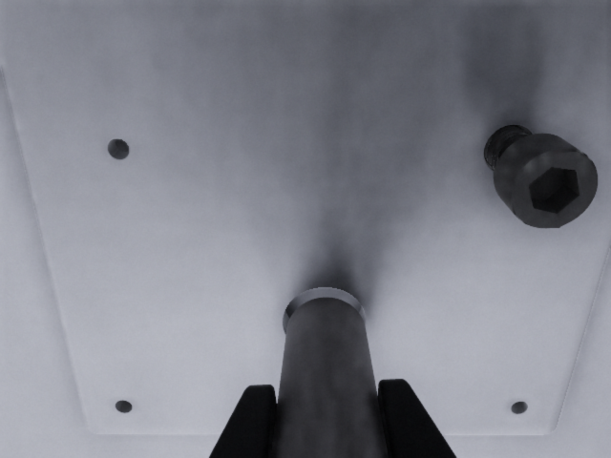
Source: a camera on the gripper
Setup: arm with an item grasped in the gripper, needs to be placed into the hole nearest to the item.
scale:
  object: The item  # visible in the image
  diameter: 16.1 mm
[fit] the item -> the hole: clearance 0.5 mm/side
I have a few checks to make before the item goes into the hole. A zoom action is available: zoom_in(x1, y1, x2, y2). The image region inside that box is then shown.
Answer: zoom_in(170, 140, 470, 440)
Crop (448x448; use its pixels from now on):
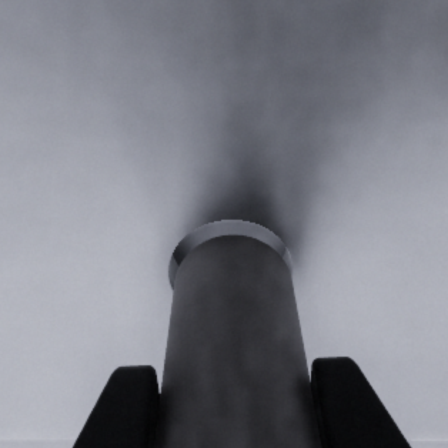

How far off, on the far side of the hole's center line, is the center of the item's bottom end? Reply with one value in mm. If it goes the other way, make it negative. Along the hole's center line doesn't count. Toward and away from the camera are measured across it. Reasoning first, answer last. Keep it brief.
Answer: Leading end at [233, 287], hole at [230, 272]
Gap along the axis ≈ 3.3 mm
Pushed straight in, it lands at [232, 273]
Its miss has a component of 0.5 px to the far side
Scale that way ≈ 5.85 px/mm
Offset = 0.5 / 5.85 = 0.1 mm
Final answer: 0.1

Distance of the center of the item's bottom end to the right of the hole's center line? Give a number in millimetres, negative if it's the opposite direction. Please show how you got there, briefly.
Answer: Leading end at [233, 287], hole at [230, 272]
Gap along the axis ≈ 3.3 mm
Pushed straight in, it lands at [232, 273]
Its miss has a component of 1.6 px right
Scale that way ≈ 7.15 px/mm
Offset = 1.6 / 7.15 = 0.2 mm
Final answer: 0.2

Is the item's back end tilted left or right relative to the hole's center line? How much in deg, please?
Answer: left, 1°

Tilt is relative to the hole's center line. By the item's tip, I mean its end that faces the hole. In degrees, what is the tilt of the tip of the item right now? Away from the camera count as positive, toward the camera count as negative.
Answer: +10°
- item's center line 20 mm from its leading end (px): [235, 371]
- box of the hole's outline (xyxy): [170, 220, 292, 321]
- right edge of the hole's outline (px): [292, 269]
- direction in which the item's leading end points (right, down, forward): [0.03, -0.28, 0.96]
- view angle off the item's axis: 28°
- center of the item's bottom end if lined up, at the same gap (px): [231, 287]
